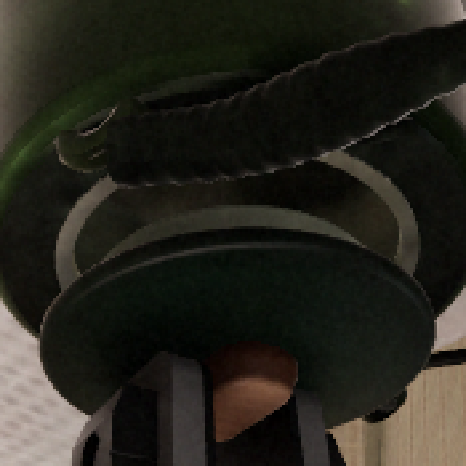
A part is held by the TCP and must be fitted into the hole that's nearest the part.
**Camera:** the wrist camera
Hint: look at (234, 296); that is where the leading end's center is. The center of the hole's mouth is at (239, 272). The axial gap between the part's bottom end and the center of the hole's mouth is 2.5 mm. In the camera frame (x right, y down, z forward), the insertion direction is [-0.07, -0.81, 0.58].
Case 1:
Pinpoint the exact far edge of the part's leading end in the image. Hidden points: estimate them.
(239, 366)

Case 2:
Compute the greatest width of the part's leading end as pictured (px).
289

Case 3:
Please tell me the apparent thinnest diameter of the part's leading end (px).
166

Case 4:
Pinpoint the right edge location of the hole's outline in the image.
(403, 262)

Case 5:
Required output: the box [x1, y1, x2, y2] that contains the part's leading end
[89, 200, 378, 367]

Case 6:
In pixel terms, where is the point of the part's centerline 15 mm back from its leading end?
(239, 376)

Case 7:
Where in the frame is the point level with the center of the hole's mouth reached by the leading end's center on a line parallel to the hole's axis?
(233, 283)

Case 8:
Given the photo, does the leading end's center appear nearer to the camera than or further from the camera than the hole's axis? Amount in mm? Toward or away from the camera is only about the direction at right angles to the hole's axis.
2.9 mm further

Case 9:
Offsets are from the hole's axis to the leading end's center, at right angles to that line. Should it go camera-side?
Yes.
